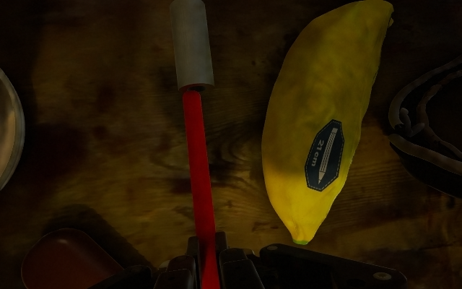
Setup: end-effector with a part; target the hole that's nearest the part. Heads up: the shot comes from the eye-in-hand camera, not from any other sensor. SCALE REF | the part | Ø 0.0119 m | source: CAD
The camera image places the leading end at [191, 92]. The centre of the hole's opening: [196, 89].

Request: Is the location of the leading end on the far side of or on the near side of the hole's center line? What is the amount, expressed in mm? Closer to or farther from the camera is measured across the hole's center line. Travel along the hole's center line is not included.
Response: Unclear from this view: somewhere between 6 mm to the near side and 5 mm to the far side. I'd look again from closer, or from another side.
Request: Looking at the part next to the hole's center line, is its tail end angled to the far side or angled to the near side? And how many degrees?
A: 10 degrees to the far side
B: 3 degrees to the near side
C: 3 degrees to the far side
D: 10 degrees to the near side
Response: D
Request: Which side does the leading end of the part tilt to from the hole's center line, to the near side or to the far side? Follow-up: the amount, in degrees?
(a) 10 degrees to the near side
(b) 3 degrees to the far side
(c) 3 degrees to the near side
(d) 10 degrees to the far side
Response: d
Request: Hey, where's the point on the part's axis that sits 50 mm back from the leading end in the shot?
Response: [198, 163]
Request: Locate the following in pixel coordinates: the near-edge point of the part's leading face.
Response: [190, 89]
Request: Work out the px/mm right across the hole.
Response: 1.5
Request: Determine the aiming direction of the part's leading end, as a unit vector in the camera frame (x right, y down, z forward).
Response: [-0.13, -0.95, 0.27]
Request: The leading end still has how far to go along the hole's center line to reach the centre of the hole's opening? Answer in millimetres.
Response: 2 mm
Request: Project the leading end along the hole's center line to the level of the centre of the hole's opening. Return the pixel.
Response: [190, 89]
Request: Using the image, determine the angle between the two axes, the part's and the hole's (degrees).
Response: 10 degrees
